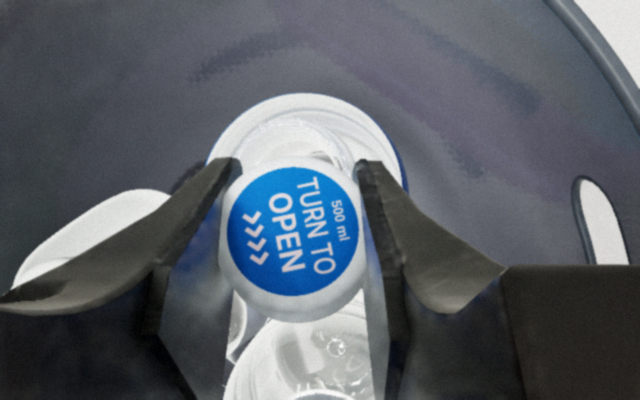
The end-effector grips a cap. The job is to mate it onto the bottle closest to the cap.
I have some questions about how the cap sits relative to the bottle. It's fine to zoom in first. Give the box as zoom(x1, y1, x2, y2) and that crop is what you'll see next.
zoom(170, 30, 540, 400)
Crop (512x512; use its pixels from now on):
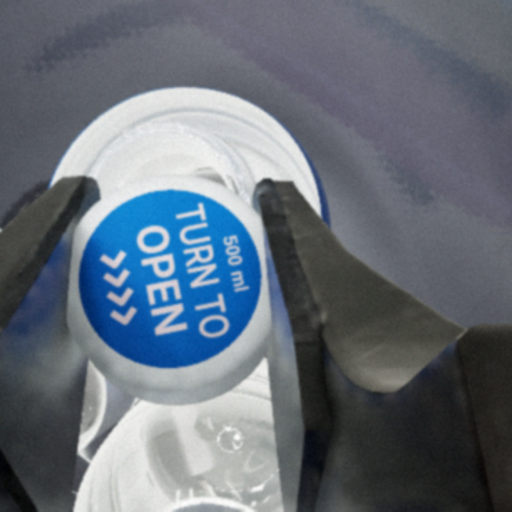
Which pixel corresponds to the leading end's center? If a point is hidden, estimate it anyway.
(177, 301)
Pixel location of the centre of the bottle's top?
(162, 199)
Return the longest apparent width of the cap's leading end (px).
207 px
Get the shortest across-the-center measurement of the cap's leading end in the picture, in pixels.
201 px
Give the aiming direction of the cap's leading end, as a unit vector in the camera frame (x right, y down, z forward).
[0.03, 0.27, 0.96]
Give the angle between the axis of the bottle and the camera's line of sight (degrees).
8°
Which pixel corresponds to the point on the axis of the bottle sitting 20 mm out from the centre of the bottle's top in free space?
(147, 184)
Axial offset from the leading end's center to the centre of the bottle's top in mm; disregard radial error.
Can't tell exactly when looking along the axis: about 0 to 10 mm. A side view would help.
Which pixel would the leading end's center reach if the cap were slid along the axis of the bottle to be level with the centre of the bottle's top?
(180, 301)
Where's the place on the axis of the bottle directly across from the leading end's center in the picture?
(157, 194)
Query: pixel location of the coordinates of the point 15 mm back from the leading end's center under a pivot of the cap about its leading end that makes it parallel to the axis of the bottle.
(167, 301)
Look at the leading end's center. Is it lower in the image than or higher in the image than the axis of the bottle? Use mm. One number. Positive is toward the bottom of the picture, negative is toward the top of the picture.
16
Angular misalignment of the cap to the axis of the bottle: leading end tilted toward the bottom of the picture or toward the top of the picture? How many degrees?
Down, 12°
